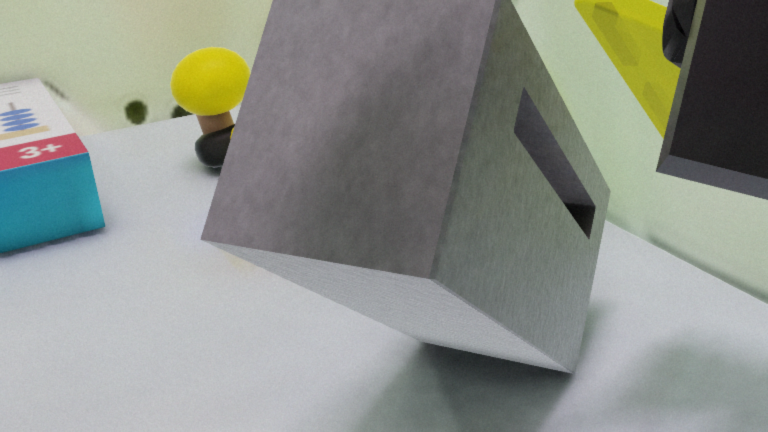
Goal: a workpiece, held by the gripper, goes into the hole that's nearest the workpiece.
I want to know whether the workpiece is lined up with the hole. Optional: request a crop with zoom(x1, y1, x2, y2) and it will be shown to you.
zoom(378, 0, 768, 390)
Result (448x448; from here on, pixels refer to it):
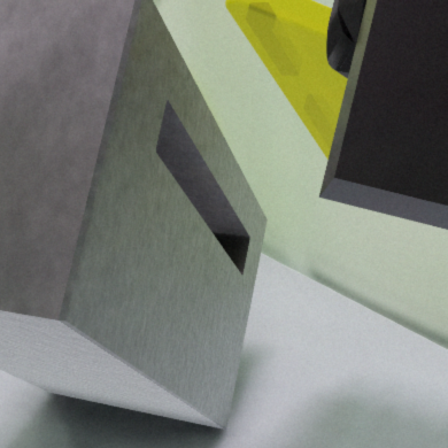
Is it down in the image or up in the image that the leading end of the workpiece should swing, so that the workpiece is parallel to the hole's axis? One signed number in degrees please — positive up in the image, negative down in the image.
1
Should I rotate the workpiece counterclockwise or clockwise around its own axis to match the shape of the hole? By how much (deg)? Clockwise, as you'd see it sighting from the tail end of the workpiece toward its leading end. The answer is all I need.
counterclockwise, 1°
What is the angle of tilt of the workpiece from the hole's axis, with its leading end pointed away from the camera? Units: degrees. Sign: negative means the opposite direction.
9
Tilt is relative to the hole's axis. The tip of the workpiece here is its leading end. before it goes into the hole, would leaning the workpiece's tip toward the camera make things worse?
no
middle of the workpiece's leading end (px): [290, 88]
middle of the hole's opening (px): [211, 201]
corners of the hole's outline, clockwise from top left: [167, 98], [250, 237], [242, 275], [155, 151]
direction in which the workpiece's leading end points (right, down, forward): [-0.80, -0.12, 0.59]
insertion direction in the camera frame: [-0.88, -0.12, 0.45]
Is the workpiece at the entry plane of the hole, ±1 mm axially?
no
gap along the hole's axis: 13.1 mm
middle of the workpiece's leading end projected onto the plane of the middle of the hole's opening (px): [223, 85]
